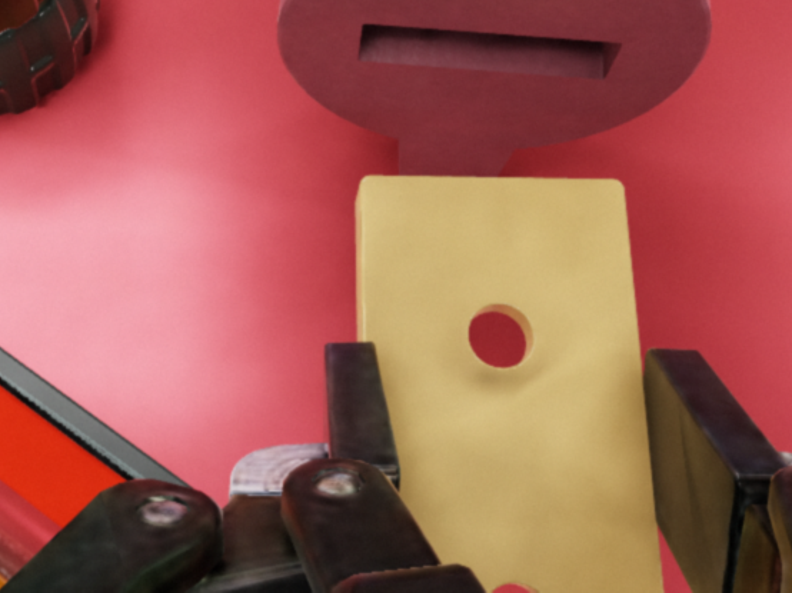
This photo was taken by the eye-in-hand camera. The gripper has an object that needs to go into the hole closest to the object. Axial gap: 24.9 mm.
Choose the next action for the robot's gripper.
Tilt the object's tail end 3° left and 7° closer to the camera, pivoting on its leading end. Then slide it straight in.
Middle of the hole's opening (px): (486, 52)
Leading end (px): (485, 186)
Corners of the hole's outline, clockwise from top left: (362, 23), (622, 43), (604, 79), (357, 60)
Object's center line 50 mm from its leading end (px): (504, 522)
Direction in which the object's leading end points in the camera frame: [0.02, -0.94, 0.34]
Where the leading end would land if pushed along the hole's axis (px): (487, 51)
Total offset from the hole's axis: 0.2 mm
